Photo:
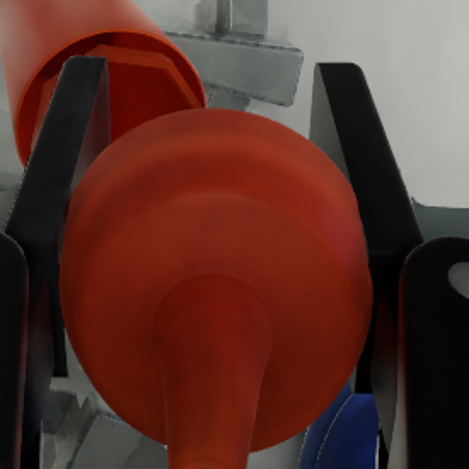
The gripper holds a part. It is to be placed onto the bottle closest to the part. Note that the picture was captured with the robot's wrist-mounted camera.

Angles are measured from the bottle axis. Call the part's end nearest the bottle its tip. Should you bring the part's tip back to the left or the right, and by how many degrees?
The left, 20°
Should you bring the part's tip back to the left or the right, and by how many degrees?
The left, 20°
